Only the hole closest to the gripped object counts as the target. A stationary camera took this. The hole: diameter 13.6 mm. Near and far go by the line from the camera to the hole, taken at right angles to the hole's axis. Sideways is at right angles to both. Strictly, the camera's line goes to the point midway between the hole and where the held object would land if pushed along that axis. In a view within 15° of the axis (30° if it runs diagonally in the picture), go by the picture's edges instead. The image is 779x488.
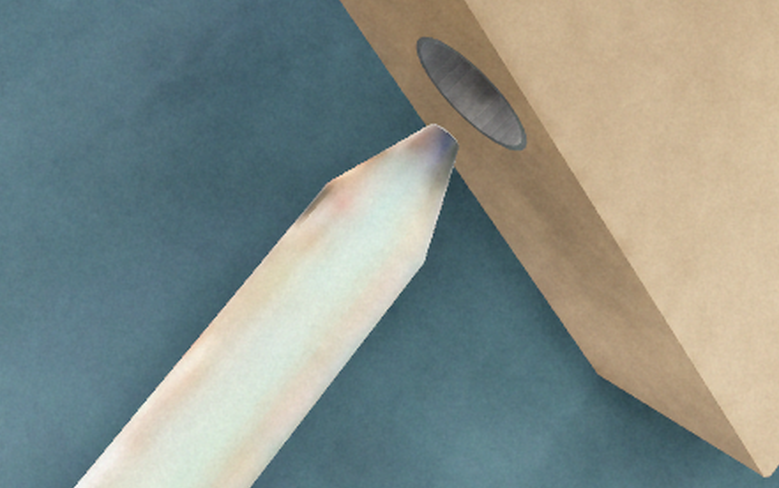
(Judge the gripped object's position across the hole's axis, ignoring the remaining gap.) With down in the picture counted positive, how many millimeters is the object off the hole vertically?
1.1 mm
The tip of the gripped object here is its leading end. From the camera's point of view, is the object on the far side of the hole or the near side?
The far side
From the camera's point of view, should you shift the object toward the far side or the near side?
The near side
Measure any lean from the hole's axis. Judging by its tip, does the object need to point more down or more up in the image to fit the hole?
down
